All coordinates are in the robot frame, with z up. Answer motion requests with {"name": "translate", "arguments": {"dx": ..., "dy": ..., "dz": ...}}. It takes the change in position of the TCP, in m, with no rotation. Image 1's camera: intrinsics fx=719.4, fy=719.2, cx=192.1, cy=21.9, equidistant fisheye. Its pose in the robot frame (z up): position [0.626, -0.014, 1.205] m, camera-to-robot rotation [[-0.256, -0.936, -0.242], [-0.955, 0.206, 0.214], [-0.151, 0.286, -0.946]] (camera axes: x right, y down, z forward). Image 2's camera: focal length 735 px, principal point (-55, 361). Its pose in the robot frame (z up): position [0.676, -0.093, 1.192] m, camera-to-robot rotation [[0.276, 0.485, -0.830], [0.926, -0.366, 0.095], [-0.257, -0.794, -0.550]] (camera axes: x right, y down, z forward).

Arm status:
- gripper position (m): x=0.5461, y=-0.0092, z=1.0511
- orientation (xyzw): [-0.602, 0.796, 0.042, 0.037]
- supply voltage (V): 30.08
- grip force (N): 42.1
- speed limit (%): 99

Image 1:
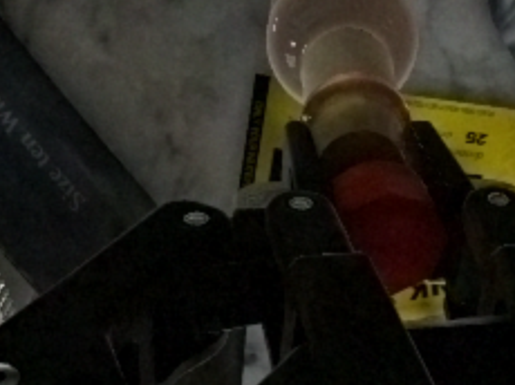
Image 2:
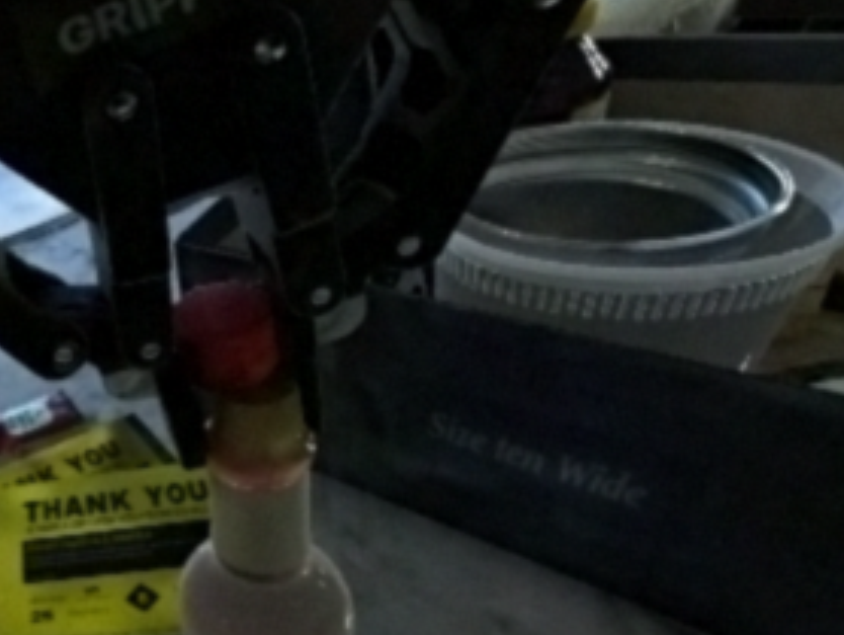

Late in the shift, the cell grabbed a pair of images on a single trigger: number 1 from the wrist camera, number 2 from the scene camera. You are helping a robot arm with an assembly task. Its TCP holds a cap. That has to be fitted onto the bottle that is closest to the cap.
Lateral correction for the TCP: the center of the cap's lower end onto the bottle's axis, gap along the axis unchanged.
{"name": "translate", "arguments": {"dx": 0.0091, "dy": 0.0013, "dz": 0.0000}}
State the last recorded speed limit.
99%
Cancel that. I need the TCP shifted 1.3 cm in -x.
{"name": "translate", "arguments": {"dx": -0.0130, "dy": 0.0000, "dz": 0.0000}}
